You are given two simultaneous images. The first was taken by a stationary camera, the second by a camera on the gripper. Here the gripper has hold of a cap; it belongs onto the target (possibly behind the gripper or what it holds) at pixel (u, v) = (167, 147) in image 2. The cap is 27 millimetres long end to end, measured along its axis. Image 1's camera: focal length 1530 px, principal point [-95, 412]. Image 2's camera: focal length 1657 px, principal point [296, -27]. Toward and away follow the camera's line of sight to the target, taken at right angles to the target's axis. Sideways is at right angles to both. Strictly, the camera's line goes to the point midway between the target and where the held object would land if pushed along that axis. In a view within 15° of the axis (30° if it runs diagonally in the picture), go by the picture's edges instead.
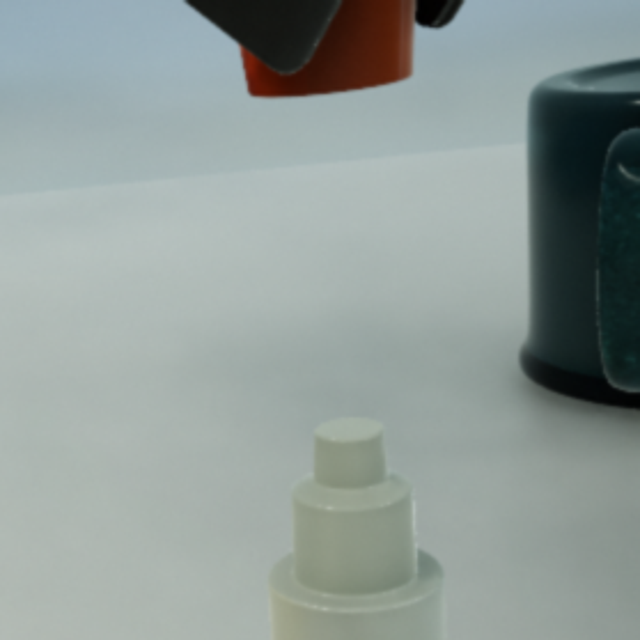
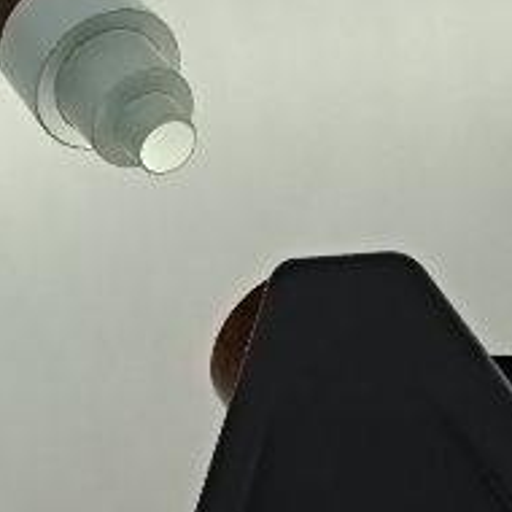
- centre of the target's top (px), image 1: [348, 427]
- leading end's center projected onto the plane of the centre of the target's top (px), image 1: [348, 411]
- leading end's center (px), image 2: [287, 340]
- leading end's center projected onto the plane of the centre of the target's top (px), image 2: [123, 152]
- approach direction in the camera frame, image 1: [0.14, 0.95, 0.29]
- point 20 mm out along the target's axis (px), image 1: [336, 226]
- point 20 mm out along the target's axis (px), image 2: [265, 253]
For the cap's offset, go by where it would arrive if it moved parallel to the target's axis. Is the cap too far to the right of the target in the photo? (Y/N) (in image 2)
N
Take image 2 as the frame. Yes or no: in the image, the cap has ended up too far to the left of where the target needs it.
Yes
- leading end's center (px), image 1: [329, 85]
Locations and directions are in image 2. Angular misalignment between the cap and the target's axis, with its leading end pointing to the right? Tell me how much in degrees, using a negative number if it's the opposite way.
1
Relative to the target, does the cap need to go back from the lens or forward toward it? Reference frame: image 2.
Back from the lens, 3.3 mm.
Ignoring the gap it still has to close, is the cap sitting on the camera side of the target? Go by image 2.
Yes
